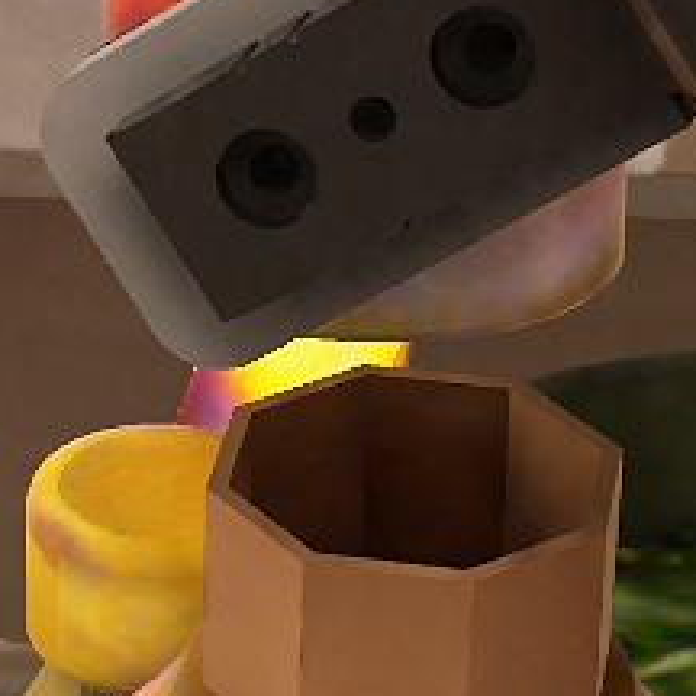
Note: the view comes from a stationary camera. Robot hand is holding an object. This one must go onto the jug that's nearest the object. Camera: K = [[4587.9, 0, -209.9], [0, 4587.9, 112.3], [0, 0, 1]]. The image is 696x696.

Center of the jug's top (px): (416, 466)
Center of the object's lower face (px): (360, 259)
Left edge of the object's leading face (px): (101, 252)
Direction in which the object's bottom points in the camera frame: [0.02, 0.96, 0.29]
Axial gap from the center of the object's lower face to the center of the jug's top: 18.3 mm
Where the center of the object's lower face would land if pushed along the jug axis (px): (353, 486)

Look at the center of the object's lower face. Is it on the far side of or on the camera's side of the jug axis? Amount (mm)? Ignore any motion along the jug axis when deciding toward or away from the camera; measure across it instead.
3.0 mm to the camera's side

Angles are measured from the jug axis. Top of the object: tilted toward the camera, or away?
Away

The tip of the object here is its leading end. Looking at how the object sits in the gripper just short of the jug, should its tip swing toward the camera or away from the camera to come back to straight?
Its tip should swing 10° away from the camera.
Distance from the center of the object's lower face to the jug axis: 5.3 mm
